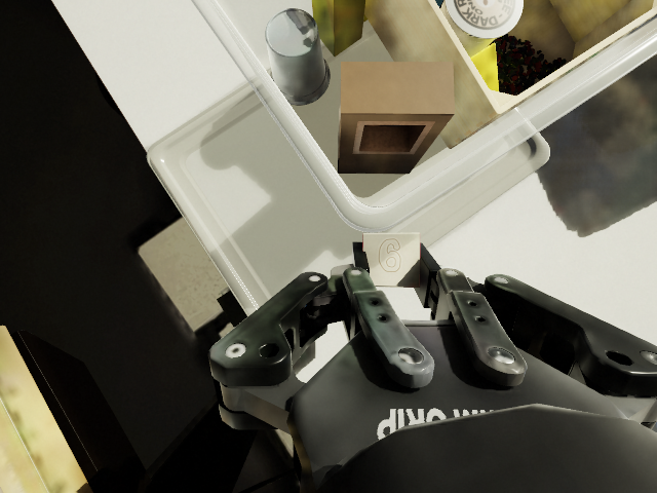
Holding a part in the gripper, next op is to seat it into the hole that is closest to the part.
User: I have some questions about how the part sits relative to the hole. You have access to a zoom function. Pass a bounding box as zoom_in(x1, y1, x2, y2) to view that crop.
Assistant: zoom_in(270, 90, 560, 380)
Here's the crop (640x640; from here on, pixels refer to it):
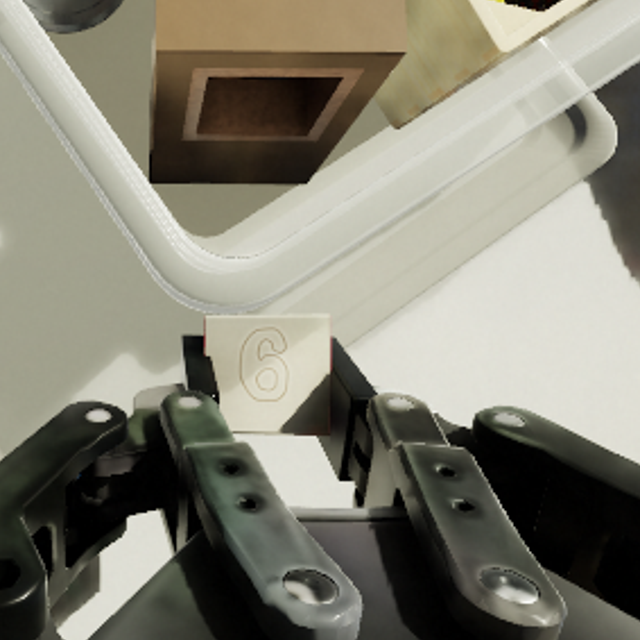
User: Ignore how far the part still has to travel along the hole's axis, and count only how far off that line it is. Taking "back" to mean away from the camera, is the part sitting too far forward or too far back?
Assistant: too far back
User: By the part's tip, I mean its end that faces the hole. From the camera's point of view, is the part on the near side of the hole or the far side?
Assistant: The far side.
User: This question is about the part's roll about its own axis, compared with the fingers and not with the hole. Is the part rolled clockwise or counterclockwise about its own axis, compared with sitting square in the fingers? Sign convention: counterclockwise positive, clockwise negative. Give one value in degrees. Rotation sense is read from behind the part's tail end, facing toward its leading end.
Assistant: +9
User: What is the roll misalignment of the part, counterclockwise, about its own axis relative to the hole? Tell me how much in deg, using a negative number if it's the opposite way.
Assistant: +9
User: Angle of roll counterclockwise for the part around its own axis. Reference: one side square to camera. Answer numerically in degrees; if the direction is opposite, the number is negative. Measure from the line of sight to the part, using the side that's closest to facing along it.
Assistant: -3
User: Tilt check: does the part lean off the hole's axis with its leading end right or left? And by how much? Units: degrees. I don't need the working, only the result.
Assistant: 0°
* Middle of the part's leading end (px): [263, 321]
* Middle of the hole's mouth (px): [262, 108]
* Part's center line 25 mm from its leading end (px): [264, 415]
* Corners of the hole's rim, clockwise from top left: [207, 76], [343, 77], [307, 136], [195, 134]
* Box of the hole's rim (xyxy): [195, 76, 343, 136]
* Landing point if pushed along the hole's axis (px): [262, 112]
